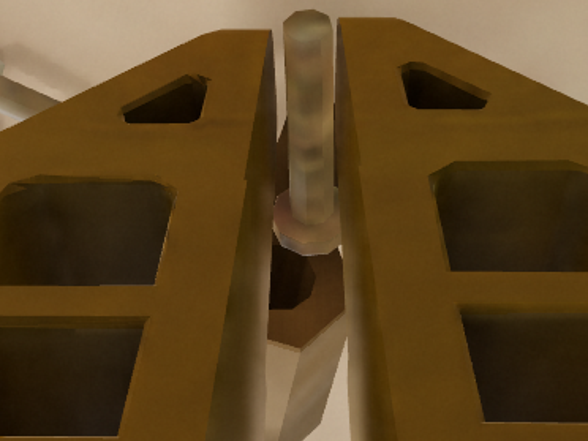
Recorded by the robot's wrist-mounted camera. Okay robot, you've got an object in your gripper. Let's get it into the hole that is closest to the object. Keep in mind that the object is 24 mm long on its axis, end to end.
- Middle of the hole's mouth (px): [277, 276]
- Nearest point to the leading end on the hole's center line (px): [298, 174]
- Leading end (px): [312, 226]
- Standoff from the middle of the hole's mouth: 17 mm
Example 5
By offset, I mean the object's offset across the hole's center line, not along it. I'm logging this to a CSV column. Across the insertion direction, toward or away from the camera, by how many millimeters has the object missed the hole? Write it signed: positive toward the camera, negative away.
5
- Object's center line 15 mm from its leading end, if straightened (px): [337, 118]
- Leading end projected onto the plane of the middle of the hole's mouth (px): [289, 325]
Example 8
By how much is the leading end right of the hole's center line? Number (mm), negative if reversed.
2
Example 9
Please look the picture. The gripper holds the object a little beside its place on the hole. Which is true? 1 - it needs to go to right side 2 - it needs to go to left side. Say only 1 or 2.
2
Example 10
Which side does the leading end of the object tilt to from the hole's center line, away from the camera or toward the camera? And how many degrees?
Toward, 5 degrees
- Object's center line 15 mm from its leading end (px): [310, 102]
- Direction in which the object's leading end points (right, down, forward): [0.04, 0.74, 0.67]
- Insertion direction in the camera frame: [-0.10, 0.66, 0.75]
